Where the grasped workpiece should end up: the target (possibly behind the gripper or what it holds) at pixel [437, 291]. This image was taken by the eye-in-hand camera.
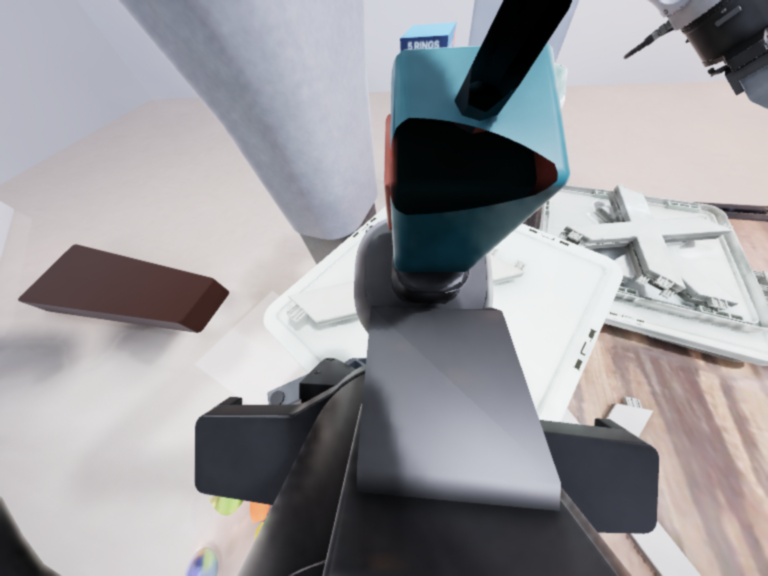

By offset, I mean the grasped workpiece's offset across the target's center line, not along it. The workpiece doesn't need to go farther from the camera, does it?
Yes, it does.

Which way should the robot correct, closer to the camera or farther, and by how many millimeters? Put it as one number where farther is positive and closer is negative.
+5 mm

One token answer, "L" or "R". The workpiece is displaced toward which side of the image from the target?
L

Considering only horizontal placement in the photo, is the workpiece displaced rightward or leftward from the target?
It's displaced leftward.

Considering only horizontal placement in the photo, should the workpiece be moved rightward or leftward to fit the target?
It should be moved rightward.

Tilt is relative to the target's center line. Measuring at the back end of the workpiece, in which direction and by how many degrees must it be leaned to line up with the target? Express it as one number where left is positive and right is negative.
+3°

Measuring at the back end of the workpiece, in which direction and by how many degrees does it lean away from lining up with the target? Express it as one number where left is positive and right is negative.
-3°
